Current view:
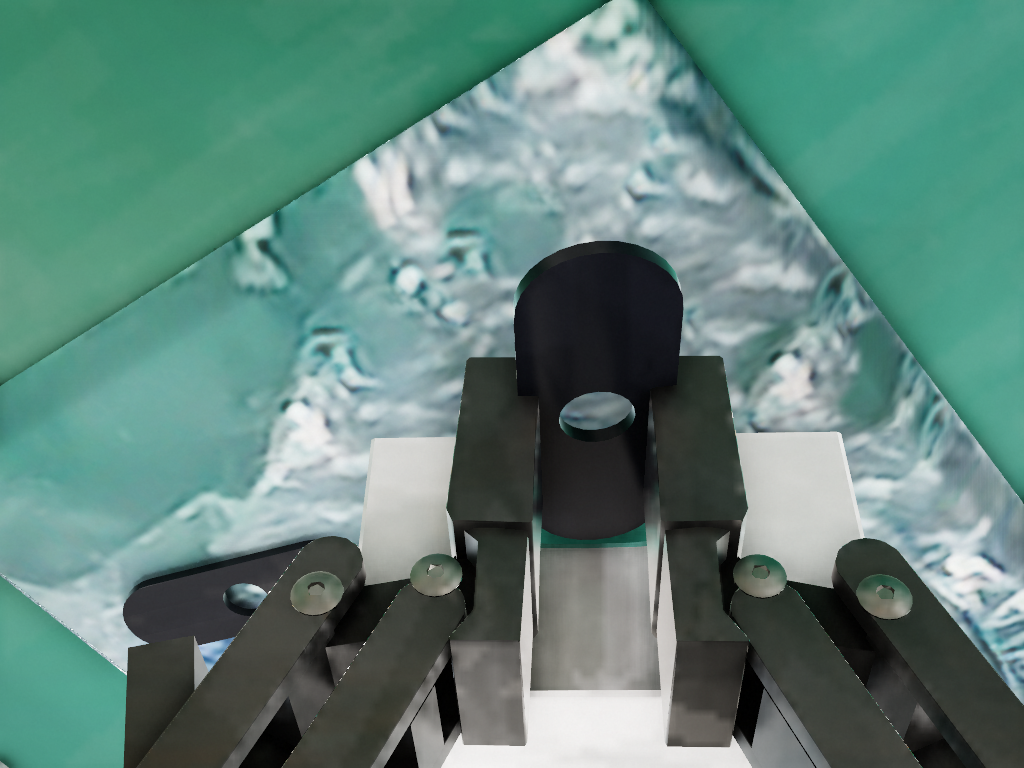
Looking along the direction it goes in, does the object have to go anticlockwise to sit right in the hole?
No
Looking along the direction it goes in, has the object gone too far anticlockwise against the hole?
Yes
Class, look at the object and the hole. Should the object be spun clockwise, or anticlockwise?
clockwise
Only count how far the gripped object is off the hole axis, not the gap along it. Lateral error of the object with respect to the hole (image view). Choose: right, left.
Right
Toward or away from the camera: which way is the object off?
Toward the camera
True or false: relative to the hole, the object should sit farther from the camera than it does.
True
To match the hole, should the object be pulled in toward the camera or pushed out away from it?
Pushed out
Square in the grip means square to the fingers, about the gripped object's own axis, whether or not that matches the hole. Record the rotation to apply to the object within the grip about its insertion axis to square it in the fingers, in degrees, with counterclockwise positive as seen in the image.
-6°
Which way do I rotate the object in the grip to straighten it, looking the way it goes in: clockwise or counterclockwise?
clockwise
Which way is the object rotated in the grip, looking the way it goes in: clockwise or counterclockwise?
counterclockwise
